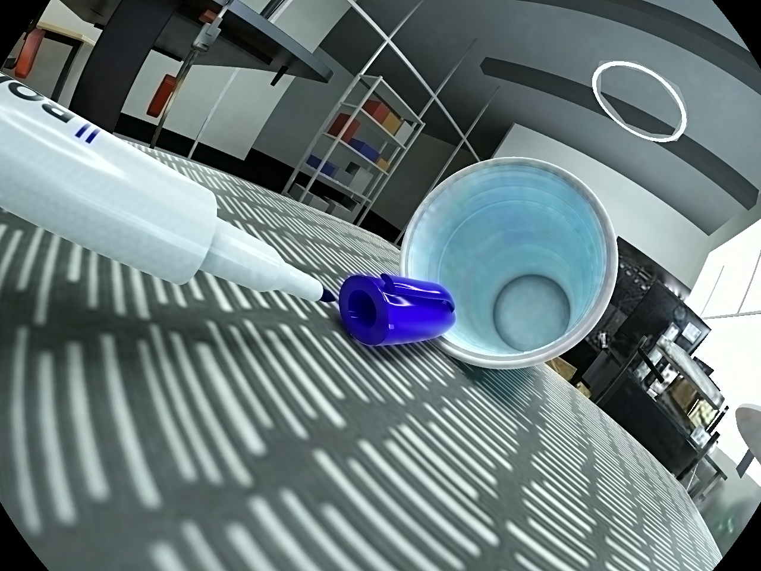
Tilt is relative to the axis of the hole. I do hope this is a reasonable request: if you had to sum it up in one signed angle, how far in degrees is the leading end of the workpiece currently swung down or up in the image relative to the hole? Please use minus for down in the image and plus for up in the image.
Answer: -10.8°
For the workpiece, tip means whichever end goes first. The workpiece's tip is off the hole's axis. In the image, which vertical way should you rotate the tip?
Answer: Up
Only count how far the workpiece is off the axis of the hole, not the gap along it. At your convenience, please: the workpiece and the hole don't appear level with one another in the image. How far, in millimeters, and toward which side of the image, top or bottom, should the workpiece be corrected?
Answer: Toward the bottom, 2 mm
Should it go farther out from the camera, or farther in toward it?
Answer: Farther out from the camera, 3 mm.
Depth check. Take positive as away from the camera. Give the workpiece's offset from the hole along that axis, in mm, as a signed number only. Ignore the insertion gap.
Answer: -3
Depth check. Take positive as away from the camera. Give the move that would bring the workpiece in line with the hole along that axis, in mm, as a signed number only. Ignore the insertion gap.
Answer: +3
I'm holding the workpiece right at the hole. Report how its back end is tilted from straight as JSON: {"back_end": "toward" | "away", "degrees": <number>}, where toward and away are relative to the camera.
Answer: {"back_end": "toward", "degrees": 8.0}
